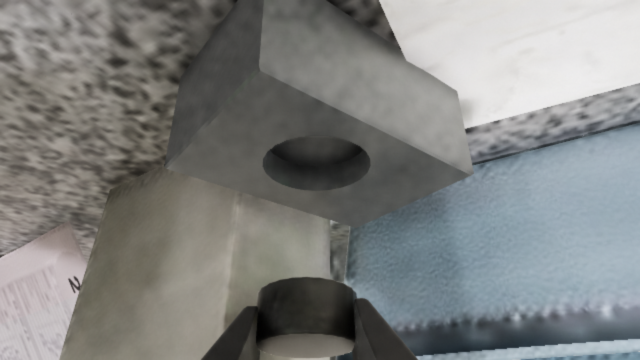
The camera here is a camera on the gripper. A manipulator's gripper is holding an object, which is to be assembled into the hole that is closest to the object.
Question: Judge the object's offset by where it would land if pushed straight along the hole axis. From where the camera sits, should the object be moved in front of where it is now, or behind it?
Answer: in front
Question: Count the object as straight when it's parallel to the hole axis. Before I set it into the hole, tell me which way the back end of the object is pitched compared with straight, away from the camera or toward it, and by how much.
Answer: Toward the camera by 5°
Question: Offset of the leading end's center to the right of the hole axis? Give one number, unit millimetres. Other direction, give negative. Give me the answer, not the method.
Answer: -2.5
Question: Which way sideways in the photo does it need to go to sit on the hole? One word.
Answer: right
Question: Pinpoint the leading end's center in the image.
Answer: (307, 294)
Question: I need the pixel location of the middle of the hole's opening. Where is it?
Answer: (316, 166)
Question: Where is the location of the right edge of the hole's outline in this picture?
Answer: (370, 166)
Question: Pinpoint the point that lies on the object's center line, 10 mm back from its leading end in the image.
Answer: (306, 334)
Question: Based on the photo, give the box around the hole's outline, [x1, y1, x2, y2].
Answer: [262, 135, 370, 190]
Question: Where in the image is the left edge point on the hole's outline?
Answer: (262, 166)
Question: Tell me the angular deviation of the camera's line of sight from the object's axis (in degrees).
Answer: 70°
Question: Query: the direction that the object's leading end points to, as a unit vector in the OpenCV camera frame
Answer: [0.00, -0.83, 0.56]
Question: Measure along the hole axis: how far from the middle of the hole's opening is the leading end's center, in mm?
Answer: 28.5 mm
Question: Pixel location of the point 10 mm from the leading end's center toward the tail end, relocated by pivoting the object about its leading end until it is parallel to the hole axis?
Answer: (306, 335)
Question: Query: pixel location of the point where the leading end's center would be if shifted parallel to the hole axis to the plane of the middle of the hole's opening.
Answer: (307, 195)
